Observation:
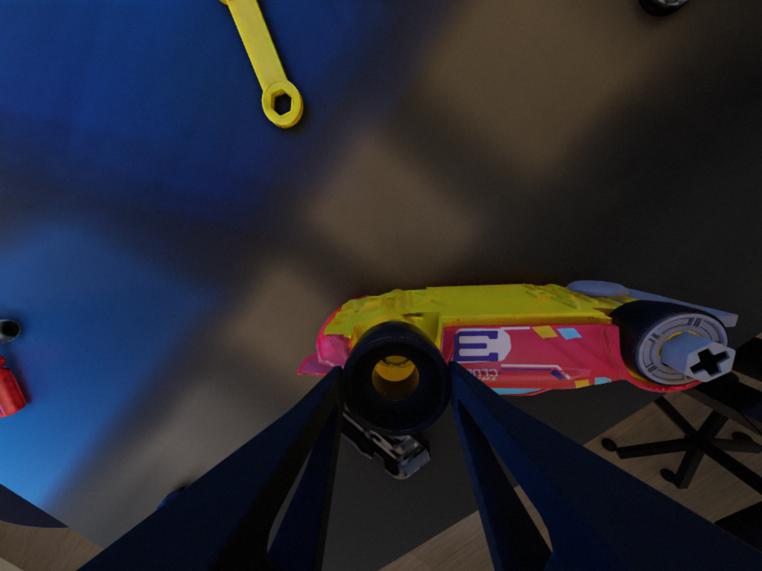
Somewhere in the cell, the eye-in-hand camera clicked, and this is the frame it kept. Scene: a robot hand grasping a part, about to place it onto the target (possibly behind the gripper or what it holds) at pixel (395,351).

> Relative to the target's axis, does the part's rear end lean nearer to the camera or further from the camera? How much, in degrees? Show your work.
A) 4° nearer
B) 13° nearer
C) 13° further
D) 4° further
Leading end at (394, 361)
20 mm back along its center line: (395, 384)
If it were straight, that would be at (393, 386)
The difference has a component of 3.0 px nearer to the camera
At about 2.03 px/mm, that's 3.0 / 2.03 = 1.5 mm
Its rear end leans asin(1.5 / 20) = 4° that way, so its leading end points further from the camera
Answer: A
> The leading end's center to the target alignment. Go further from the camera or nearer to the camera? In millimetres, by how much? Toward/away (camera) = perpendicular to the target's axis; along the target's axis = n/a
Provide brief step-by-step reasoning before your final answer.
Leading end at (394, 361), target at (395, 351)
Gap along the axis ≈ 10.7 mm
Pushed straight on, it lands at (395, 351)
Its miss has a component of 0.3 px further from the camera
Scale that way ≈ 1.62 px/mm
Offset = 0.3 / 1.62 = 0.2 mm
Answer: 0.2 mm nearer
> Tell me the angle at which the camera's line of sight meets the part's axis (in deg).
27
